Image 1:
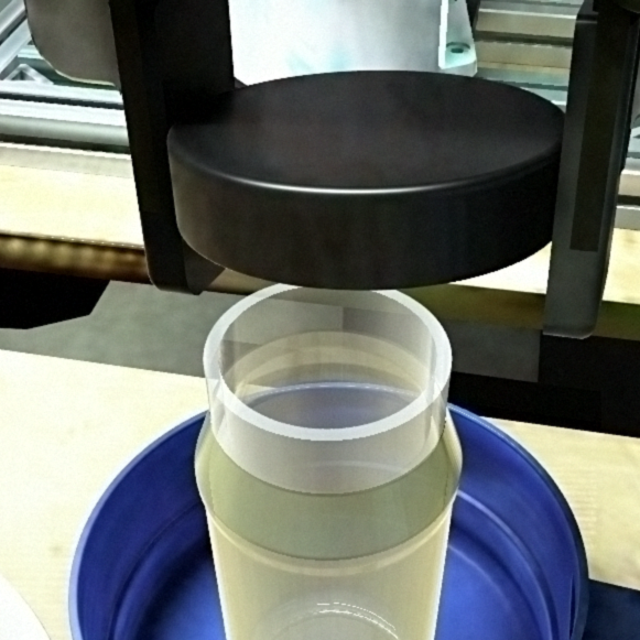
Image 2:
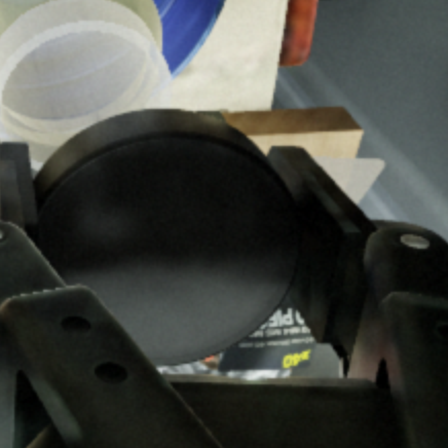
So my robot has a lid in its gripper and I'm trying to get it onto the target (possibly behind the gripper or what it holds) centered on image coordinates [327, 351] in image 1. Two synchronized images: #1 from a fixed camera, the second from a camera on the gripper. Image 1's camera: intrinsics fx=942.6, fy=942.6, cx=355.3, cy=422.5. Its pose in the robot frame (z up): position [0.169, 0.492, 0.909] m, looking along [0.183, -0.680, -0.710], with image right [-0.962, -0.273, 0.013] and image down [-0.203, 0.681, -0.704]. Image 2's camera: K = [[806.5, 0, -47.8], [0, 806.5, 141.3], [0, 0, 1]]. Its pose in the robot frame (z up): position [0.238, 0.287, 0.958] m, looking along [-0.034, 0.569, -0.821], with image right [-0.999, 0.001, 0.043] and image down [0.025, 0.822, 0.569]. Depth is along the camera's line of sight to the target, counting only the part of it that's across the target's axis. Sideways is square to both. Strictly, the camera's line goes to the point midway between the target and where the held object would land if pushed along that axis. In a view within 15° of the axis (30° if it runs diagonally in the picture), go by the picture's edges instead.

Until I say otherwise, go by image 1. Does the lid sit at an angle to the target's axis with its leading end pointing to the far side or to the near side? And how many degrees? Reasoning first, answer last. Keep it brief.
If it were straight, the lid would be seen about 58° from end-on
It's seen about 69° from end-on
Its rear end leans 69 - 58 = 11° to the far side, so its leading end points to the near side
=> 11° to the near side
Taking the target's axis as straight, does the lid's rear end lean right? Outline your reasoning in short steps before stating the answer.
Leading end at (370, 206)
10 mm back along its center line: (369, 129)
If it were straight, that would be at (372, 136)
The difference has a component of 2.9 px left
At about 8.09 px/mm, that's 2.9 / 8.09 = 0.4 mm
Its rear end leans asin(0.4 / 10) = 2° that way, so its leading end points right
=> No
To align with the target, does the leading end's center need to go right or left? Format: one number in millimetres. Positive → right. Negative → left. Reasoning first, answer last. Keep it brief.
Leading end at (370, 206), target at (327, 351)
Gap along the axis ≈ 33.2 mm
Pushed straight on, it lands at (365, 392)
Its miss has a component of 37.6 px right
Scale that way ≈ 6.29 px/mm
Offset = 37.6 / 6.29 = 6.0 mm
=> -6.0
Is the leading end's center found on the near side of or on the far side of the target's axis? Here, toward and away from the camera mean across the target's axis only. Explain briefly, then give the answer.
Image 1: leading end at (370, 206), target at (327, 351)
Image 2: leading end at (150, 227), target at (80, 103)
Let g be the gap along the axis, d the offset away from image 1's camera, and s the offset to the right in image 1
s ≈ 6.0 mm
In image 1 it looks 18.7 mm out along the axis: 0.76 g + 0.65 d - 0.02 s = 18.7
In image 2 it looks 26.8 mm out along the axis: 0.56 g - 0.83 d + 0.06 s = 26.8
Solving: g = 33.0 mm, d = -9.6 mm
=> Near side
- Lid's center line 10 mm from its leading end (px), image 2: (160, 255)
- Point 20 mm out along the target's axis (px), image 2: (98, 156)
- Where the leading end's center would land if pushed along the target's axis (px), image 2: (114, 131)
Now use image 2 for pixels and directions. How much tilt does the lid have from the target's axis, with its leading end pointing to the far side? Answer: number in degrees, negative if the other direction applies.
11
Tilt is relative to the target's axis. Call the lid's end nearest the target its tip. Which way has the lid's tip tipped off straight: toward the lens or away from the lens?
Away from the lens, by 11°.
